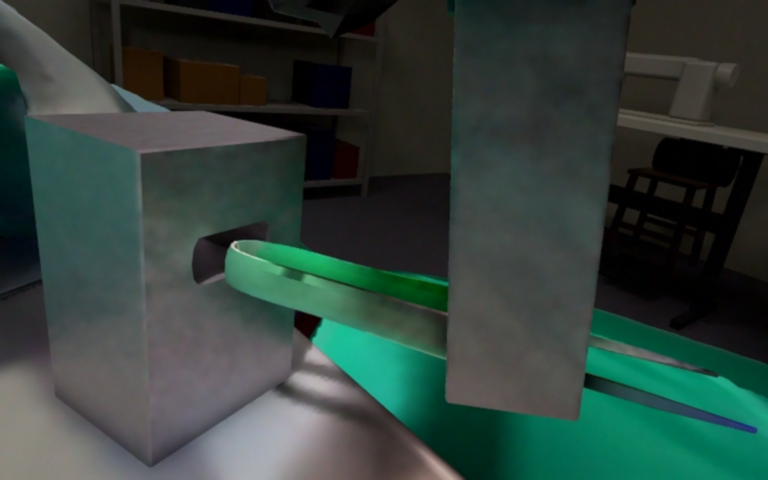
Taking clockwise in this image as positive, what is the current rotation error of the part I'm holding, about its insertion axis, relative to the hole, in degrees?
+7.7°
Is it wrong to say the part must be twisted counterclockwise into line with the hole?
No
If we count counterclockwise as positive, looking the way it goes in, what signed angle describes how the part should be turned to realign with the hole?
7.7°
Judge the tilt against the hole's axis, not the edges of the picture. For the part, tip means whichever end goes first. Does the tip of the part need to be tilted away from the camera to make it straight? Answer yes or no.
yes
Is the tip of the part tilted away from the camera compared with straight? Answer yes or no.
no
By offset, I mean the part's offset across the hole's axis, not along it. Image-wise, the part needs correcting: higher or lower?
Higher
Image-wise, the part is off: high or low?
Low
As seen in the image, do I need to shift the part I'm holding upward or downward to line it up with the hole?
upward
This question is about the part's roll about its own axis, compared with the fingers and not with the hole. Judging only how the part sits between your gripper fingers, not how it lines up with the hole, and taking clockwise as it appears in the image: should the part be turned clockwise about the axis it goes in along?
No
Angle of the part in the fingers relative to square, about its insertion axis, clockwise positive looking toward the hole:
+7.4°
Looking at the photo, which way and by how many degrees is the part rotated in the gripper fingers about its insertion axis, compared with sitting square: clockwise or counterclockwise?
clockwise, 7.4°
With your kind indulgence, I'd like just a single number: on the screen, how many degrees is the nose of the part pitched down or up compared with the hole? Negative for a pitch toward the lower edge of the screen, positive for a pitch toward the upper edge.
-5.8°
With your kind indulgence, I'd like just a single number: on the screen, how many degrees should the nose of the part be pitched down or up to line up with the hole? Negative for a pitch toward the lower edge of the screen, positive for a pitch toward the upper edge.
+5.8°
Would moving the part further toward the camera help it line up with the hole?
No
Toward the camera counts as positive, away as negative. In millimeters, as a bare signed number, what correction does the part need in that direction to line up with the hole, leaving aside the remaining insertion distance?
-3.1
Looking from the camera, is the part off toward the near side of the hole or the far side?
Near side
